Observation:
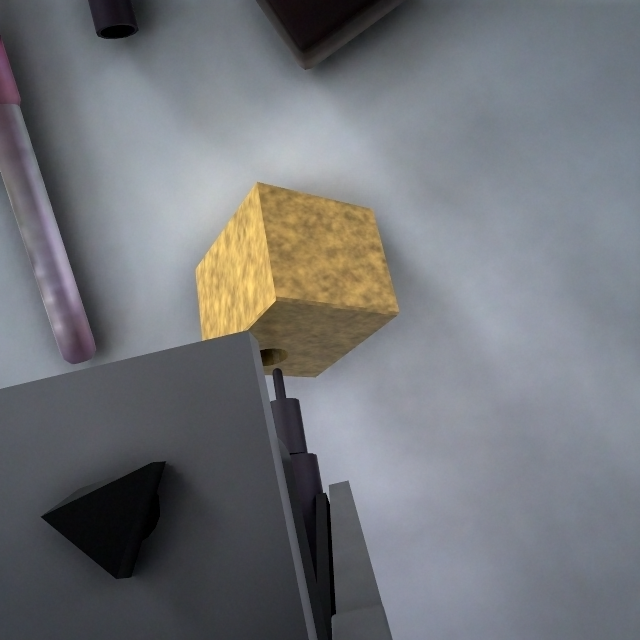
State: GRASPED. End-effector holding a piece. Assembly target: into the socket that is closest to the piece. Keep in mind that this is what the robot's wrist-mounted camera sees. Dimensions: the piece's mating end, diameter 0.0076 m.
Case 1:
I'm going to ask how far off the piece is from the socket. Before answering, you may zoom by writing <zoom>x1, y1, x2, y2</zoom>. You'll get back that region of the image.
<zoom>210, 330, 360, 480</zoom>
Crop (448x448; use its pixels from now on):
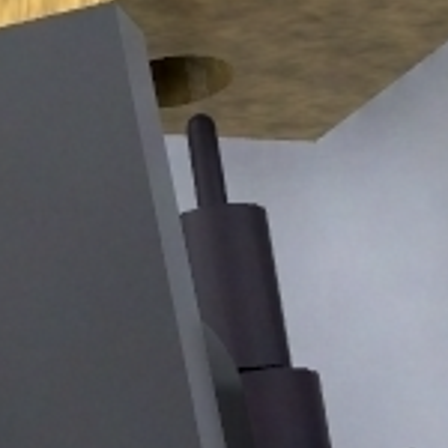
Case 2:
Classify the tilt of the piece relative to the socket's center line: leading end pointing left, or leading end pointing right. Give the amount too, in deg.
0 degrees
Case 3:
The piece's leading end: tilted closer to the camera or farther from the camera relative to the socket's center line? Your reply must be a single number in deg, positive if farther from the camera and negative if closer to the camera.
-2
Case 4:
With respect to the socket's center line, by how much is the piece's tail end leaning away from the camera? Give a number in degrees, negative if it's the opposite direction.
2
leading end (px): [198, 114]
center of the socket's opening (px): [170, 82]
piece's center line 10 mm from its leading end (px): [218, 242]
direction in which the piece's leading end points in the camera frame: [-0.17, -0.90, 0.40]
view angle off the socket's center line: 67 degrees
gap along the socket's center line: 2.9 mm
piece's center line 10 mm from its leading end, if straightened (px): [218, 241]
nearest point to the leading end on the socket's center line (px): [175, 117]
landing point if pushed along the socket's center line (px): [193, 79]
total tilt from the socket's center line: 2 degrees
